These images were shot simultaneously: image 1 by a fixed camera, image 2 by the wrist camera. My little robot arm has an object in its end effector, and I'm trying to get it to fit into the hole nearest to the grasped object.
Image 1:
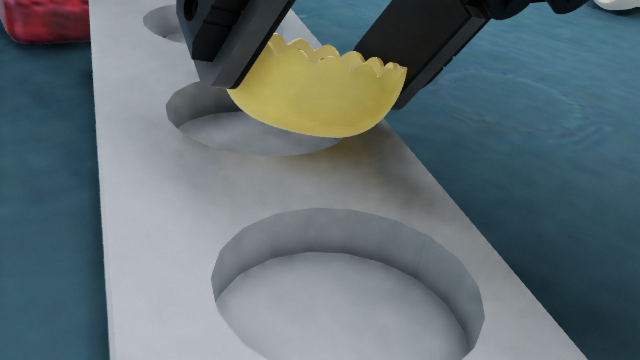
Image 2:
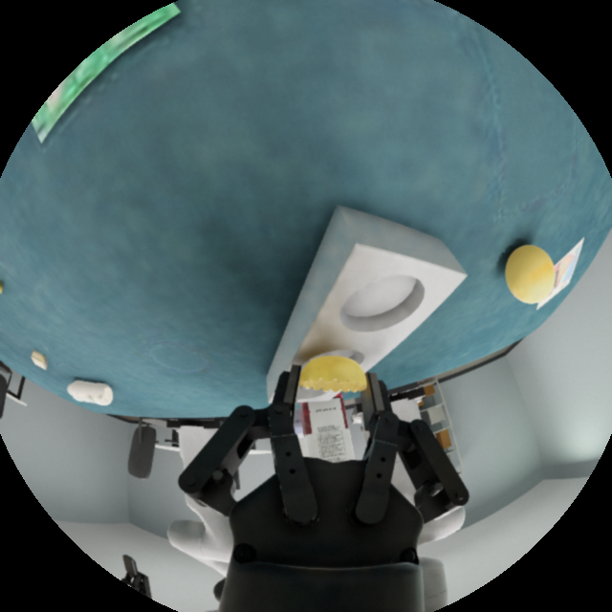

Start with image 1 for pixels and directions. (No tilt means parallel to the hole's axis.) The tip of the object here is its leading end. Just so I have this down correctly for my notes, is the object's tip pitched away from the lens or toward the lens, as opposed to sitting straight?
Toward
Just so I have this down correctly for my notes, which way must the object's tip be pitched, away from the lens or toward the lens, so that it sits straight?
Away
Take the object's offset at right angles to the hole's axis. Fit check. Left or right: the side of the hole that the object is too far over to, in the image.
Right
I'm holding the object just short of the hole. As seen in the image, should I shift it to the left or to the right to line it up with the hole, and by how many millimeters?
To the left, 10.4 mm
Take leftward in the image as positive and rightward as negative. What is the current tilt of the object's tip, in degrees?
6°
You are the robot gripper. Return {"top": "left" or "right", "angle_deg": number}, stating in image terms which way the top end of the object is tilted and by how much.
{"top": "right", "angle_deg": 6}
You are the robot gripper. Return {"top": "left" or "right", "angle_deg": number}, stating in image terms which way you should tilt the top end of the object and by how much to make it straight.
{"top": "left", "angle_deg": 6}
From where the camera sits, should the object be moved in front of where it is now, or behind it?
behind
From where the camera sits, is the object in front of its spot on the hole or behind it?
in front
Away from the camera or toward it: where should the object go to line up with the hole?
Away from it
